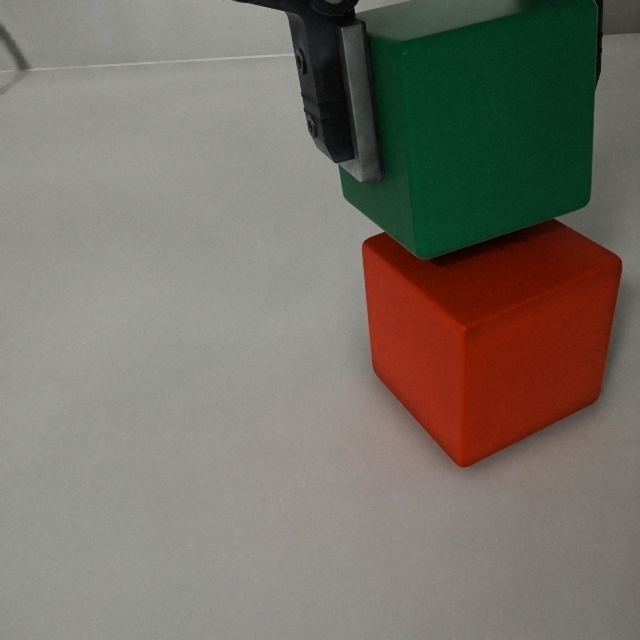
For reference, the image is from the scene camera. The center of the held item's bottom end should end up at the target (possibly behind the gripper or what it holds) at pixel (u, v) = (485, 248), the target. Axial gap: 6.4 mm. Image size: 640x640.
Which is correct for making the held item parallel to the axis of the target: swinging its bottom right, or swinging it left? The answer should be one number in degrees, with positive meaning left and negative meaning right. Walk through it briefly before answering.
Bottom at (458, 204)
50 mm back along its center line: (446, 9)
If it were straight, that would be at (458, 13)
The difference has a component of 13.1 px left
At about 4.34 px/mm, that's 13.1 / 4.34 = 3.0 mm
Its upper end leans asin(3.0 / 50) = 3° that way, so its bottom points right
So: +3
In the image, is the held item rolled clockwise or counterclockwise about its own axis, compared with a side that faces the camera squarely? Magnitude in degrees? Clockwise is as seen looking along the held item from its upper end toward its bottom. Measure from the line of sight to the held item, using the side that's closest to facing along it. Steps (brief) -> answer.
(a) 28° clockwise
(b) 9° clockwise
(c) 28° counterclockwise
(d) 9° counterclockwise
Across its bottom, its midline runs from (377, 229) to (534, 180)
Square to the camera, that would run from (369, 212) to (551, 195)
So it's rolled about 28° counterclockwise
So: c
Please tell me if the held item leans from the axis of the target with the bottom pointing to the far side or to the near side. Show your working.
Bottom at (458, 204)
50 mm back along its center line: (446, 9)
If it were straight, that would be at (458, 13)
The difference has a component of 5.9 px to the far side
At about 1.21 px/mm, that's 5.9 / 1.21 = 4.9 mm
Its upper end leans asin(4.9 / 50) = 6° that way, so its bottom points to the near side
So: Near side
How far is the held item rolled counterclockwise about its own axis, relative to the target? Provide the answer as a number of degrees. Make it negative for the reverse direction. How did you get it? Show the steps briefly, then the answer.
Across its bottom, its midline runs from (377, 229) to (534, 180)
Matched to the target, that would run from (381, 232) to (529, 178)
So it's rolled about 5° clockwise
So: -5
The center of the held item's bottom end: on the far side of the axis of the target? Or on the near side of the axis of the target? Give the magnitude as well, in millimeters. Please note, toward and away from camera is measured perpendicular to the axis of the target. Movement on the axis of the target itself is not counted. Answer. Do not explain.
12.5 mm to the far side
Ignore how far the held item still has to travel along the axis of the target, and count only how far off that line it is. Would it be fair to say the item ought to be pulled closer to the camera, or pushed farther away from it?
pulled
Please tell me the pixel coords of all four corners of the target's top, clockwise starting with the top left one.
(359, 239), (502, 186), (626, 258), (462, 329)
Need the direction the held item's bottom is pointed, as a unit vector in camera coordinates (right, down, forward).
[0.16, 0.84, 0.52]
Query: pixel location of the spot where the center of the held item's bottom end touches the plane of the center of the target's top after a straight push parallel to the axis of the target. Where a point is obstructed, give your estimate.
(458, 224)
